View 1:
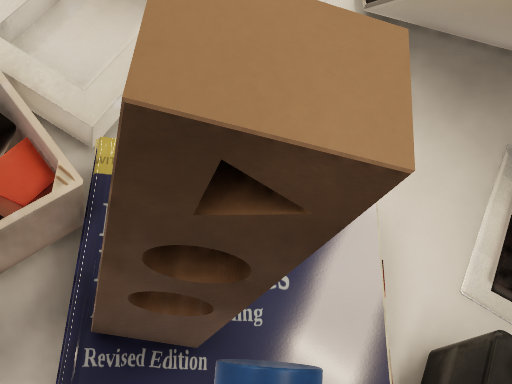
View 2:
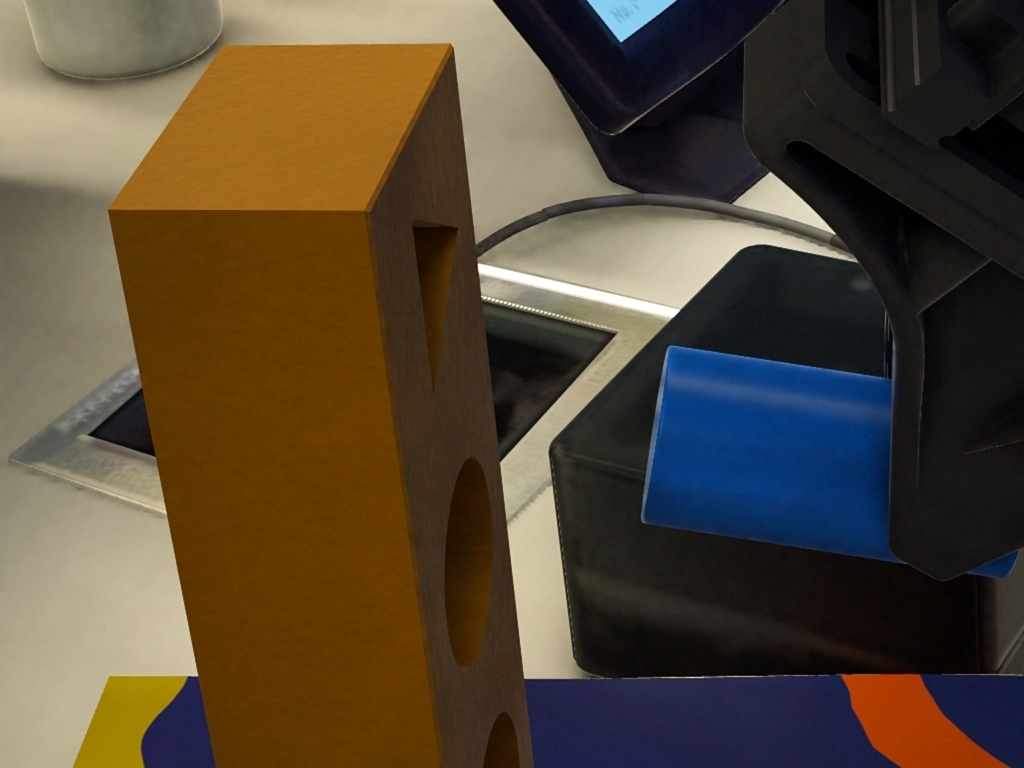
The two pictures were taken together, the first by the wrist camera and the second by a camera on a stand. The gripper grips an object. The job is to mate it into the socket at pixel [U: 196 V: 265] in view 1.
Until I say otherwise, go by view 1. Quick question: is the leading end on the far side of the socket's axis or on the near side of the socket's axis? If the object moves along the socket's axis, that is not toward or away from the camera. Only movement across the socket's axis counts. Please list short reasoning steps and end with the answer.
View 1: leading end at (269, 363), socket at (196, 265)
View 2: leading end at (654, 433), socket at (469, 563)
Let g be the gap along the axis, d the offset away from view 1's camera, and s the offset to the right in view 1
s ≈ 24.2 mm
In view 1 it looks 23.7 mm out along the axis: 0.95 g + 0.32 d - 0.02 s = 23.7
In view 2 it looks -22.1 mm across the axis (down is positive): 0.66 d - 0.75 s = -22.1
Solving: g = 27.5 mm, d = -6.0 mm
Final answer: near side
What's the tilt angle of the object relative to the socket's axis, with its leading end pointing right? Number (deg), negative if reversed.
-2
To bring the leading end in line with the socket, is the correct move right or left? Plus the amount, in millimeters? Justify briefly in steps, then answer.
Leading end at (269, 363), socket at (196, 265)
Gap along the axis ≈ 27.6 mm
Pushed straight in, it lands at (276, 268)
Its miss has a component of 79.8 px right
Scale that way ≈ 3.29 px/mm
Offset = 79.8 / 3.29 = 24.3 mm
Final answer: 24.3 mm left
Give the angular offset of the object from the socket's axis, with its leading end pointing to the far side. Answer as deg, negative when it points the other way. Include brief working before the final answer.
If it were straight, the object would be seen about 81° from end-on
It's seen about 93° from end-on
Its tail end leans 93 - 81 = 12° to the far side, so its leading end points to the near side
Final answer: -12
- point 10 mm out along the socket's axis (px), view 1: (192, 297)
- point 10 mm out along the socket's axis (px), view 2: (530, 565)
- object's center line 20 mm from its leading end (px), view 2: (775, 452)
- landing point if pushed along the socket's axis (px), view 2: (489, 430)
